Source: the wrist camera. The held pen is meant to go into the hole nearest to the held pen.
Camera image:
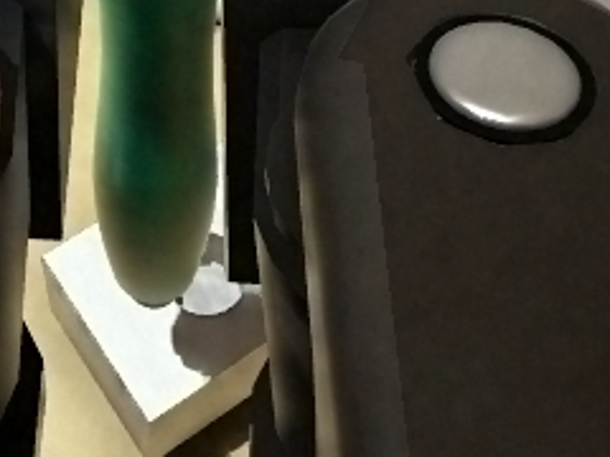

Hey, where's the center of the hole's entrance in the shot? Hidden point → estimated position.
[203, 272]
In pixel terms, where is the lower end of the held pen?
[153, 285]
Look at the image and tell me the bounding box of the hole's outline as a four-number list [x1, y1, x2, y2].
[161, 231, 246, 314]
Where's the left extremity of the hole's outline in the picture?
[161, 267]
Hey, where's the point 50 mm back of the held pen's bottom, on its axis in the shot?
[155, 127]
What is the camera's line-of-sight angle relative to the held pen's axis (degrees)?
18 deg
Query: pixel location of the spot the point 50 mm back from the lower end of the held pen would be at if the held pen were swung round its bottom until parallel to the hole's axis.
[154, 135]
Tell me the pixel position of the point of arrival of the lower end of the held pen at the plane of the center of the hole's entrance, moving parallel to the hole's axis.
[152, 328]
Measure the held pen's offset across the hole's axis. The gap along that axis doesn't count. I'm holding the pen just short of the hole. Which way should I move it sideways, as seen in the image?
Right.
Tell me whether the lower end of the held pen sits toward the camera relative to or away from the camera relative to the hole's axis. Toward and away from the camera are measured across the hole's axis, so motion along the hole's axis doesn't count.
Toward
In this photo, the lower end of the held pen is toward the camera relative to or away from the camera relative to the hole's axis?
Toward
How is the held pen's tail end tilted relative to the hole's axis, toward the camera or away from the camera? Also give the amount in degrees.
Away, 1 deg
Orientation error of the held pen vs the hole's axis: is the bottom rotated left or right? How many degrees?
0 deg
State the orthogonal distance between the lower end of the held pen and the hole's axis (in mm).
11.4 mm
